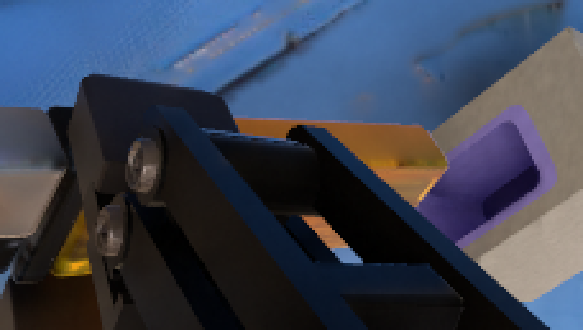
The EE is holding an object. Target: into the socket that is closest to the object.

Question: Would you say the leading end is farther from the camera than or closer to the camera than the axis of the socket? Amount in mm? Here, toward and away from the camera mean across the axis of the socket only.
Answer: farther, 2 mm

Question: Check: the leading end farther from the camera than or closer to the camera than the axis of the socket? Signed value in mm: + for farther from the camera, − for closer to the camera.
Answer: 2

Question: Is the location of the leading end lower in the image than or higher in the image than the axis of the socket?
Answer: lower

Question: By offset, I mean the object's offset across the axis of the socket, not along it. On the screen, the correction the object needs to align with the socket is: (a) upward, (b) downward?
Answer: (a) upward

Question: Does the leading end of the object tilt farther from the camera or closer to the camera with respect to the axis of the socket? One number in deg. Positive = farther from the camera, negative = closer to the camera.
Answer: -3.8

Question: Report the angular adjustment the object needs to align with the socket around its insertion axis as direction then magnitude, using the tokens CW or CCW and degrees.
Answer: CW 9.4

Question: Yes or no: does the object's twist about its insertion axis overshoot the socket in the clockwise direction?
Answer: No

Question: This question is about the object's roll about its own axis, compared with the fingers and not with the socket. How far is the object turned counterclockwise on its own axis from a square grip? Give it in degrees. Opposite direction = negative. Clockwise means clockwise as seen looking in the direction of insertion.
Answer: -7.3

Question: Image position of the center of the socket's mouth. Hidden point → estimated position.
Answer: (474, 186)

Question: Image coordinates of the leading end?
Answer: (406, 185)

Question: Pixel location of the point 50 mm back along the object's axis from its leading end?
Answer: (167, 193)

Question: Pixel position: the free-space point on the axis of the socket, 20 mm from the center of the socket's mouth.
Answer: (414, 174)

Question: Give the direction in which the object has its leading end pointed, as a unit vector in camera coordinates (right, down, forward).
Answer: [0.66, 0.00, 0.75]

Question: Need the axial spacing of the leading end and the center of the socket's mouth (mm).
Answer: 19 mm

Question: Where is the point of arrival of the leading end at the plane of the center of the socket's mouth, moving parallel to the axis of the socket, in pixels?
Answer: (464, 196)

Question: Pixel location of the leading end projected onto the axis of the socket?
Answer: (416, 174)
